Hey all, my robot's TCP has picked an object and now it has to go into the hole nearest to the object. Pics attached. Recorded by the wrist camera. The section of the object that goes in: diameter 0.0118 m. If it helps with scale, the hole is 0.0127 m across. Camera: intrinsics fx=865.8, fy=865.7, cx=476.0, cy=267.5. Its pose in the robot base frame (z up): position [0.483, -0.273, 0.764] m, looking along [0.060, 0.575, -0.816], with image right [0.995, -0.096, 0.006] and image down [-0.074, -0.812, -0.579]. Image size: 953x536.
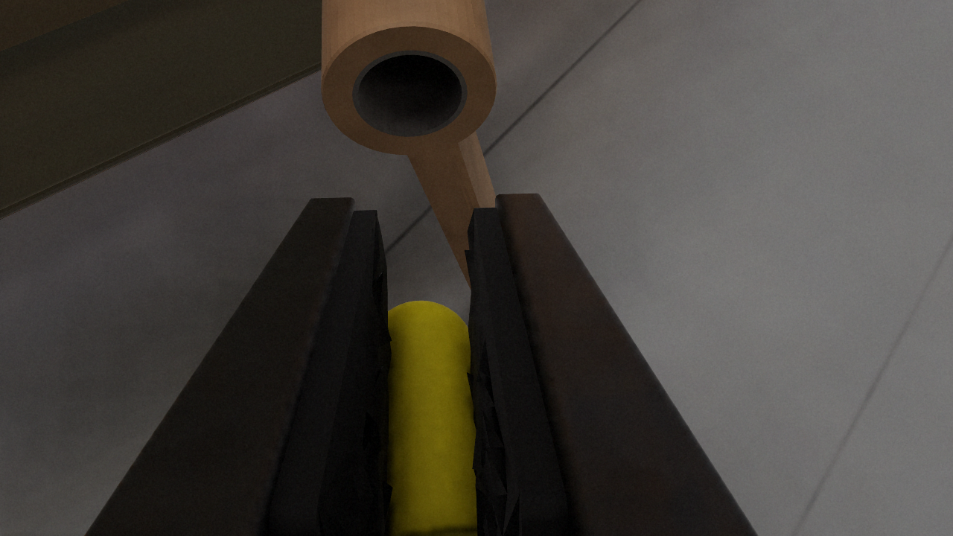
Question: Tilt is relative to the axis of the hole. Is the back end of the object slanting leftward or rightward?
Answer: It slants rightward.

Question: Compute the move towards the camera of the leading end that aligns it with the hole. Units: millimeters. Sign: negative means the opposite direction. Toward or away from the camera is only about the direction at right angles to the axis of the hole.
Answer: -0.3

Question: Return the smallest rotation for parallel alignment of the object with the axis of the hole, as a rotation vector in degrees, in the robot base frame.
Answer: [-3, 0, -2]

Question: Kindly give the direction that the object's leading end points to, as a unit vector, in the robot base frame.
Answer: [-0.03, 1.00, 0.05]

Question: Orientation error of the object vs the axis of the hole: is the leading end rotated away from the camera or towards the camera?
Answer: towards

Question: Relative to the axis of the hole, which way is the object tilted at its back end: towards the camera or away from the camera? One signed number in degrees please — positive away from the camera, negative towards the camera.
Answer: 2.8

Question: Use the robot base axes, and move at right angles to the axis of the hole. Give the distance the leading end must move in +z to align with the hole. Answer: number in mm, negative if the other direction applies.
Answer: -0.4

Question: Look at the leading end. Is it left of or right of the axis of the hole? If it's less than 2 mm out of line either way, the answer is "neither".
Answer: neither
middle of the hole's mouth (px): [410, 95]
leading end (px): [416, 308]
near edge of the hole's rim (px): [407, 54]
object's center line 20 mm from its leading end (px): [435, 503]
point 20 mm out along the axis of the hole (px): [419, 224]
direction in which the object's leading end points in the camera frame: [-0.12, -0.84, 0.53]
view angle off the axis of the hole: 43.3 degrees

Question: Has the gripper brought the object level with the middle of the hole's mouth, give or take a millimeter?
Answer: no
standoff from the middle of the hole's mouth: 30.9 mm
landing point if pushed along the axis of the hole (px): [401, 94]
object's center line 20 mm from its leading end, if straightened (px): [428, 500]
